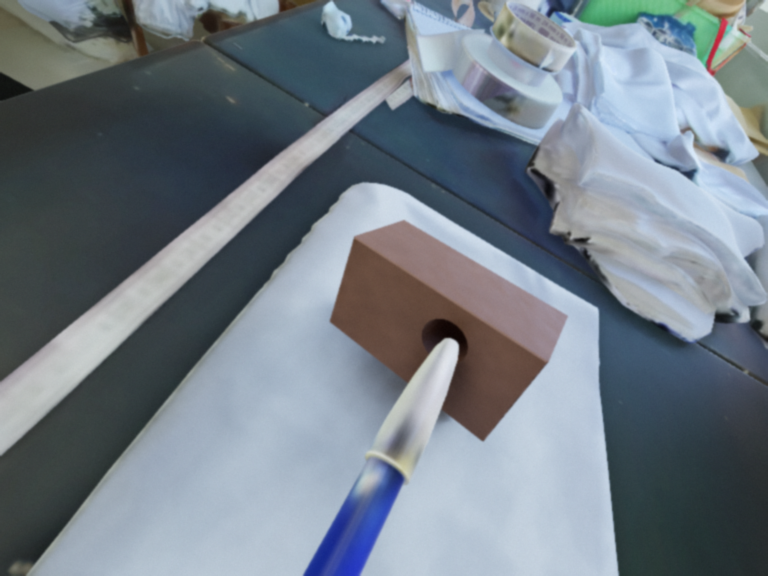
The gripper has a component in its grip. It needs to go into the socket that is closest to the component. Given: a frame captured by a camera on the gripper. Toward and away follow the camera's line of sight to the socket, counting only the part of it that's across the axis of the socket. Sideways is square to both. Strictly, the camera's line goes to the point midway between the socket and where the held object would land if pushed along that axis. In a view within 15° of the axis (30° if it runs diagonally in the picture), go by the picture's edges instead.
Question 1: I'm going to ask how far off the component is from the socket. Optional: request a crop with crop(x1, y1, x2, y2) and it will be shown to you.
crop(360, 260, 540, 440)
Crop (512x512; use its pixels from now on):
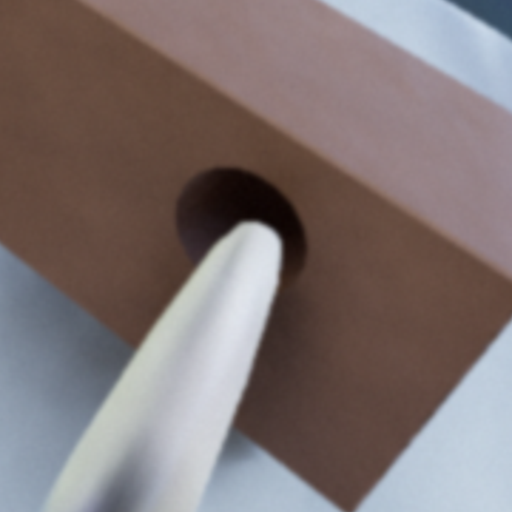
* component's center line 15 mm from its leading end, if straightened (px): (183, 316)
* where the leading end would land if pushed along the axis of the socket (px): (275, 219)

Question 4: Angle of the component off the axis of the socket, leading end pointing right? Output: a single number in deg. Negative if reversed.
-12.5

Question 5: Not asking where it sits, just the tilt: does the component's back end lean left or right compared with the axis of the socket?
right
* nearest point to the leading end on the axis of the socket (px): (223, 248)
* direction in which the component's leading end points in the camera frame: [0.48, -0.59, 0.65]
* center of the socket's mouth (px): (238, 233)
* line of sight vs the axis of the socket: 37.7°
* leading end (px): (260, 235)
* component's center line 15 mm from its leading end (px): (195, 360)

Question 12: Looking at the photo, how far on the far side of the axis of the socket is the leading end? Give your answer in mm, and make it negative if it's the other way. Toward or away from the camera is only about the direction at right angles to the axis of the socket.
-4.2

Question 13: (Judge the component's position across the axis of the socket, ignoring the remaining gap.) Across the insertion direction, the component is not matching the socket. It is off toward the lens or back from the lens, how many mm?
Toward the lens, 4.2 mm.

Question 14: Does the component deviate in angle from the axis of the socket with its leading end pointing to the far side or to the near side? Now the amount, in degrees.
12.9° to the near side

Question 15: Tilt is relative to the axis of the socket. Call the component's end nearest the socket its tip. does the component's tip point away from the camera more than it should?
no
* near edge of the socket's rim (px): (279, 190)
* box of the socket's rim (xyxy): [175, 167, 306, 297]
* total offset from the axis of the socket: 4.5 mm
